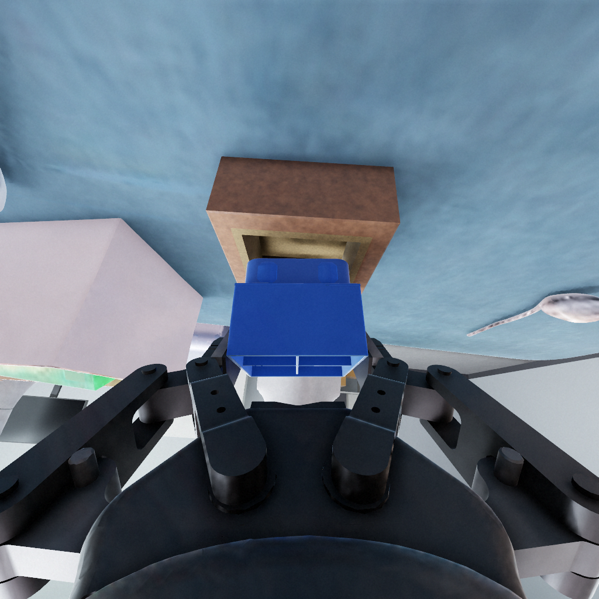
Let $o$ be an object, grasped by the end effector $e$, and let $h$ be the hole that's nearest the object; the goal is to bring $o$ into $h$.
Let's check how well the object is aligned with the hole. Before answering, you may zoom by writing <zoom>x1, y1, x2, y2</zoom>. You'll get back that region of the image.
<zoom>180, 140, 420, 380</zoom>
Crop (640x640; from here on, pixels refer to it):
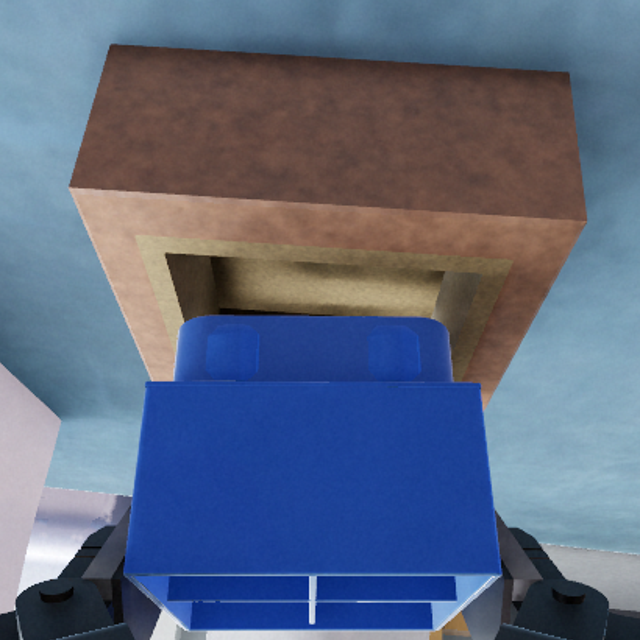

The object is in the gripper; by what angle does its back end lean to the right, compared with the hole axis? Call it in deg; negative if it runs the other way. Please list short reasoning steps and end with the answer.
Leading end at [313, 382]
50 mm back along its center line: [312, 589]
If it were straight, that would be at [296, 589]
The difference has a component of 16.5 px to the right
At about 4.71 px/mm, that's 16.5 / 4.71 = 3.5 mm
Its back end leans asin(3.5 / 50) = 4° that way, so its leading end points to the left
So: +4

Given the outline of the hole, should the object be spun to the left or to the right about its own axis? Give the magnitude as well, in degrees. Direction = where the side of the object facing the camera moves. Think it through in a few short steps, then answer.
Across its leading end, its midline runs from [193, 381] to [432, 382]
Matched to the hole, that would run from [193, 381] to [432, 383]
So it's rolled about 0°
So: 0 degrees

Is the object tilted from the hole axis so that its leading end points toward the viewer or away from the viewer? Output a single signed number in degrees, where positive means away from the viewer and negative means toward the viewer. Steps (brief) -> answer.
Leading end at [313, 382]
50 mm back along its center line: [312, 589]
If it were straight, that would be at [296, 589]
The difference has a component of 0.3 px toward the viewer
At about 0.93 px/mm, that's 0.3 / 0.93 = 0.3 mm
Its back end leans asin(0.3 / 50) = 0° that way
So: 0

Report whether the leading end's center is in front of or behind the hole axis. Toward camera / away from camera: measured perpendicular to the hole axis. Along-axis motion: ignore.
In front

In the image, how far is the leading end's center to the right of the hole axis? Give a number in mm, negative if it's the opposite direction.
-1.0

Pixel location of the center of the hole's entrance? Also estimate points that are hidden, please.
[319, 346]

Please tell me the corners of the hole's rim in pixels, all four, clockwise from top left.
[163, 252], [482, 273], [430, 412], [206, 397]

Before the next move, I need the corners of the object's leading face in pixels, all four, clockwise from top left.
[171, 314], [455, 315], [415, 431], [209, 431]

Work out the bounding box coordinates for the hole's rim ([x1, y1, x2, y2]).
[163, 252, 482, 412]

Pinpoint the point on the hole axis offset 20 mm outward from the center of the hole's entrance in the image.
[314, 416]

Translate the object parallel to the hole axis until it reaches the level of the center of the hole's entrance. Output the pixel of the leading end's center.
[316, 337]

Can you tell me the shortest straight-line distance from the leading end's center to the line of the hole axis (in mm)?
4.3 mm
